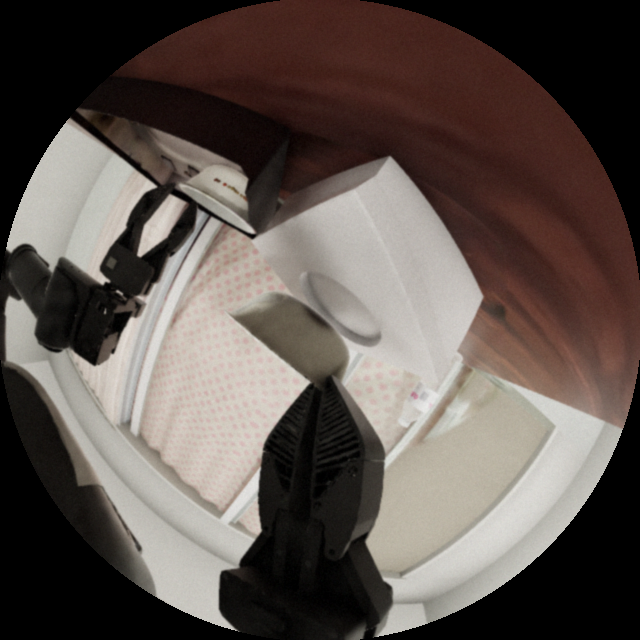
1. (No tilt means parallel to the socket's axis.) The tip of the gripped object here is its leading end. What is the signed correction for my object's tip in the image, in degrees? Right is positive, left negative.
4°

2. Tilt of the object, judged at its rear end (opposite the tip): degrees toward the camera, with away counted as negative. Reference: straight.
-2°

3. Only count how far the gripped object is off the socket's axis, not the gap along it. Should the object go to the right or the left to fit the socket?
It should go to the right.

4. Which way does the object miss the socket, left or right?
left

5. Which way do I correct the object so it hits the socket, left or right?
right
